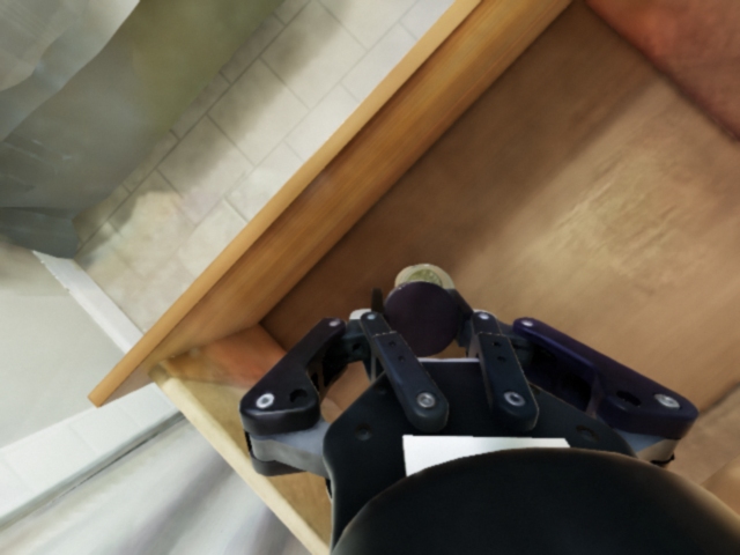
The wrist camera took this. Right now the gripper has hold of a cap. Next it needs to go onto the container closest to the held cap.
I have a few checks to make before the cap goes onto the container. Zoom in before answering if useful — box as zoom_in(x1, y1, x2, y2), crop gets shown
zoom_in(340, 250, 490, 400)
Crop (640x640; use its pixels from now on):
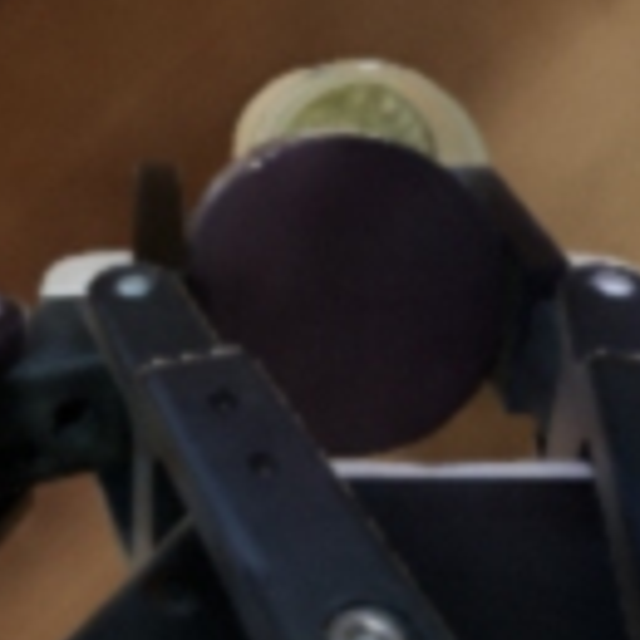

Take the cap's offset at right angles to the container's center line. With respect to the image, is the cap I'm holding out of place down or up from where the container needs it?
down

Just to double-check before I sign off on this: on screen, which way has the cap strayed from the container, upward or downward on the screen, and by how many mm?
Downward, 12 mm

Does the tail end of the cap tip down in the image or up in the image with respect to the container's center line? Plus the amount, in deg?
down, 1.6°

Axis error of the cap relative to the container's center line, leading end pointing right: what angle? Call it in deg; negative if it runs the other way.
-4.5

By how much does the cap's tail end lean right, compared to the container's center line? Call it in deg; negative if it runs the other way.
4.5

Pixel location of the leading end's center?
[328, 280]

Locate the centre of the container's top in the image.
[371, 183]

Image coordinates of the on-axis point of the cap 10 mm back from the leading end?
[342, 295]

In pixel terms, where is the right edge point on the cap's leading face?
[482, 280]

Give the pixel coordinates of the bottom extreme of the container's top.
[370, 299]

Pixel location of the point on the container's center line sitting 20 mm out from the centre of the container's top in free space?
[391, 194]

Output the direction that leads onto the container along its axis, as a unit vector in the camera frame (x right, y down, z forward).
[0.08, -0.02, 1.00]

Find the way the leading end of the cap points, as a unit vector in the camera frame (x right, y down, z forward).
[0.01, -0.05, 1.00]

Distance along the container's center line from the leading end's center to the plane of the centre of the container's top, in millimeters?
Unclear from nearly end-on: roughly 14 to 32 mm. A side view would settle it.

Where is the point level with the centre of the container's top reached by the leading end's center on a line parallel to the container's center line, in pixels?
[313, 254]

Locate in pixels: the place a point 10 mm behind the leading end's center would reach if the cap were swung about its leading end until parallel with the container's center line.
[336, 293]

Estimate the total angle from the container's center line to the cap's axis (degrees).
4.8°
